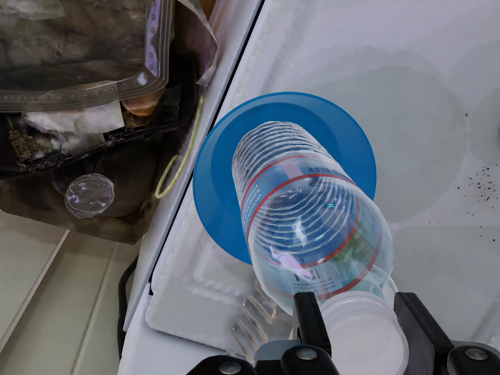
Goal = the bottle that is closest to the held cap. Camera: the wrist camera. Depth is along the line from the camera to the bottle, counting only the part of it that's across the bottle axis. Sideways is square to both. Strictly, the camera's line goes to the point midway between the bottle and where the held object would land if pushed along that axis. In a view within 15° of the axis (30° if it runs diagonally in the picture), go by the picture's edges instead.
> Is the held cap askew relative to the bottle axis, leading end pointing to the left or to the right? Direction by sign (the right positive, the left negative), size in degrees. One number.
+3
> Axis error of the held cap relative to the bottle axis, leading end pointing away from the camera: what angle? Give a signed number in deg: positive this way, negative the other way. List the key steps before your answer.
If it were straight, the held cap would be seen about 38° from end-on
It's seen about 30° from end-on
Its rear end leans 38 - 30 = 8° nearer to the camera, so its leading end points further from the camera
So: +8
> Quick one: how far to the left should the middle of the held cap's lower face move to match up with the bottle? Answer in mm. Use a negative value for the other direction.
-3.5
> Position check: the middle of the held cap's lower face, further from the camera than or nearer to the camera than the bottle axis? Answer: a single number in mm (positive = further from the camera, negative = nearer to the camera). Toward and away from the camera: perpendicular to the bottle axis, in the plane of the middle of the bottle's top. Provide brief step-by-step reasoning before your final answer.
Leading end at (354, 332), bottle at (353, 309)
Gap along the axis ≈ 19.4 mm
Pushed straight on, it lands at (337, 300)
Its miss has a component of 15.2 px nearer to the camera
Scale that way ≈ 2.39 px/mm
Offset = 15.2 / 2.39 = 6.4 mm
So: -6.4
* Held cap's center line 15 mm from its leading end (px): (364, 357)
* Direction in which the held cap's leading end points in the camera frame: [0.01, -0.21, 0.98]
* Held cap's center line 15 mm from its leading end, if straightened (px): (369, 362)
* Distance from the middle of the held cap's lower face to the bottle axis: 7.2 mm
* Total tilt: 9°
